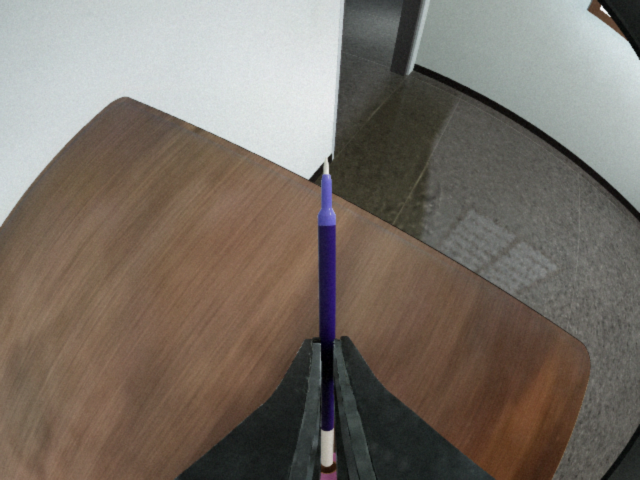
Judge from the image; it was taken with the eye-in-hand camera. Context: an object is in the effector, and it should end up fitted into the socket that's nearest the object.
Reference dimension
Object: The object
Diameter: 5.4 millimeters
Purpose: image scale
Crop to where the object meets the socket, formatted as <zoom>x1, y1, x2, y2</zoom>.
<zoom>270, 380, 370, 480</zoom>
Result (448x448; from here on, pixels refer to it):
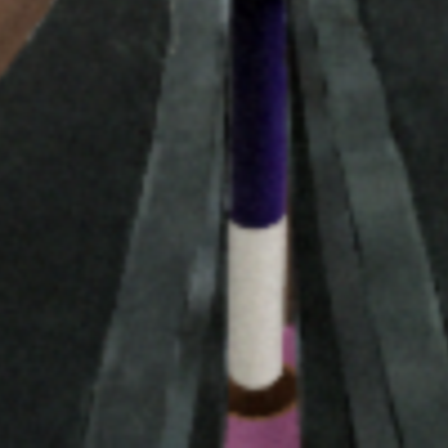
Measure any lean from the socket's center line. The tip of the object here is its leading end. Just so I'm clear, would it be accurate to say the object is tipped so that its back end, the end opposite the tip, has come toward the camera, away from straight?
Yes
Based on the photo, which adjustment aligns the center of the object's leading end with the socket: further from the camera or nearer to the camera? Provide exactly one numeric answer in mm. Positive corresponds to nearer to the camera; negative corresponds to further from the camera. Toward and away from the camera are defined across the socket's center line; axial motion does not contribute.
0.2
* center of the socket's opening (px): (255, 387)
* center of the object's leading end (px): (255, 368)
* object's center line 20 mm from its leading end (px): (255, 250)
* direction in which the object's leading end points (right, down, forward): [0.01, 0.99, 0.17]
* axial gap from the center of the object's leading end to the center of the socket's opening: 2.9 mm
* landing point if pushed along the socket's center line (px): (255, 386)
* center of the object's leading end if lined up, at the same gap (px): (255, 370)
